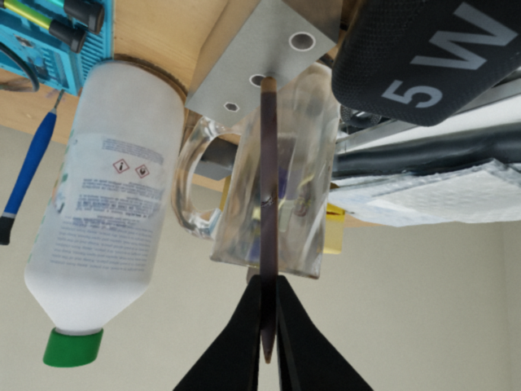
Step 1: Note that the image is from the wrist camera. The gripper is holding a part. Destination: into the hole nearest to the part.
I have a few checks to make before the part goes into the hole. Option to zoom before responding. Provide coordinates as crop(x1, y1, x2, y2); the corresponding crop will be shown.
crop(200, 50, 300, 150)
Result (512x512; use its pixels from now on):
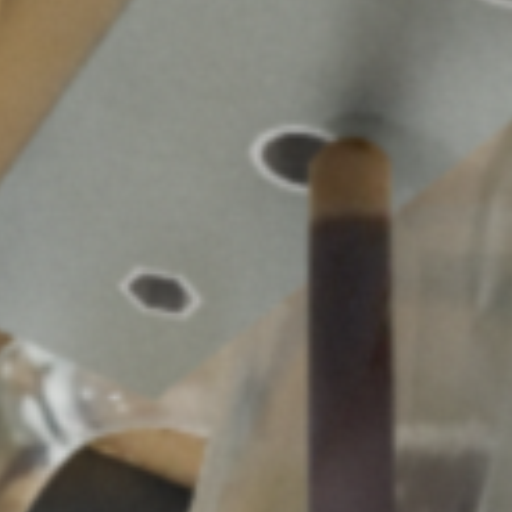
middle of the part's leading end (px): [350, 155]
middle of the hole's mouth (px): [304, 160]
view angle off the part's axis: 52°
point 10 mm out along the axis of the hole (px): [287, 244]
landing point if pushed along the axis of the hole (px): [355, 130]
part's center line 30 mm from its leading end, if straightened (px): [296, 431]

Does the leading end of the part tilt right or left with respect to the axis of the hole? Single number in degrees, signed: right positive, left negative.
-9

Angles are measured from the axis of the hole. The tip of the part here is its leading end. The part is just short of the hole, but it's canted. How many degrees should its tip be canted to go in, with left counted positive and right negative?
-9°

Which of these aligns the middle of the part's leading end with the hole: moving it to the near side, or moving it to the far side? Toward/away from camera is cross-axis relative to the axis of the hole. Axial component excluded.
far side

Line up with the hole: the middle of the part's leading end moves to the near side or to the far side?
far side
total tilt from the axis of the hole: 9°
